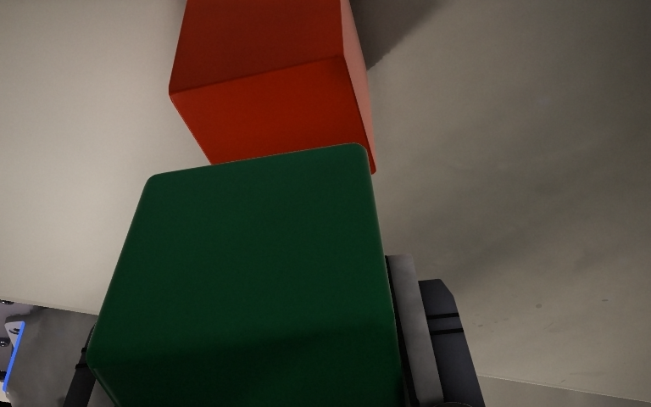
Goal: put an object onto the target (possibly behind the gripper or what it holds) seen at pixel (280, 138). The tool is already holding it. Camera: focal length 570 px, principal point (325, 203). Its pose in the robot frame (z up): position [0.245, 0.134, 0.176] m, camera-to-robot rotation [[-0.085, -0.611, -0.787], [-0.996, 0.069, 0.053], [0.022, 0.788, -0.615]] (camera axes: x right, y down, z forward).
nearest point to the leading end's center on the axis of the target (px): (276, 247)
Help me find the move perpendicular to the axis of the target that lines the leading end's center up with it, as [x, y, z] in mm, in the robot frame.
[-3.6, 0.8, 0.0]
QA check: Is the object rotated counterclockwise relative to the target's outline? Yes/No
No
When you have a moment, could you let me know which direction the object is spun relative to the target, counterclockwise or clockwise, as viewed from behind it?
Clockwise
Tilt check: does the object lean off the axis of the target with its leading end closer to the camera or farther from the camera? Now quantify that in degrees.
farther, 14 deg
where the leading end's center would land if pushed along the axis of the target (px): (281, 129)
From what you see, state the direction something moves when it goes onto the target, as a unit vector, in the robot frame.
[0.00, 0.00, -1.00]
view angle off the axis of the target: 46 deg
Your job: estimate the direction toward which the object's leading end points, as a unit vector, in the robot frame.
[-0.23, 0.04, -0.97]
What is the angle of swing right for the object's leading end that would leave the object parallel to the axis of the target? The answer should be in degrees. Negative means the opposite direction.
0
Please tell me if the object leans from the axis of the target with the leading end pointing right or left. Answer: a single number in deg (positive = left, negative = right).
0
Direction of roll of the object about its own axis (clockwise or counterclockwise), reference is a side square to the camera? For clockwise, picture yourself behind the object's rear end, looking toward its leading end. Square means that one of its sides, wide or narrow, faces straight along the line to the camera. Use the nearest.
counterclockwise
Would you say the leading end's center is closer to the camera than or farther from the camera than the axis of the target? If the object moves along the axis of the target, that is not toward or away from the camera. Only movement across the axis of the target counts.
closer
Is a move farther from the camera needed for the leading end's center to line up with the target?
yes
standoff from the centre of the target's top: 38.2 mm
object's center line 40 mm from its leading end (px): (272, 378)
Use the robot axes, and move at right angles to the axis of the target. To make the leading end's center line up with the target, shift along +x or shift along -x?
-x
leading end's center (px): (277, 238)
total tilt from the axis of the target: 14 deg
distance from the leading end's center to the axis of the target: 3.7 mm
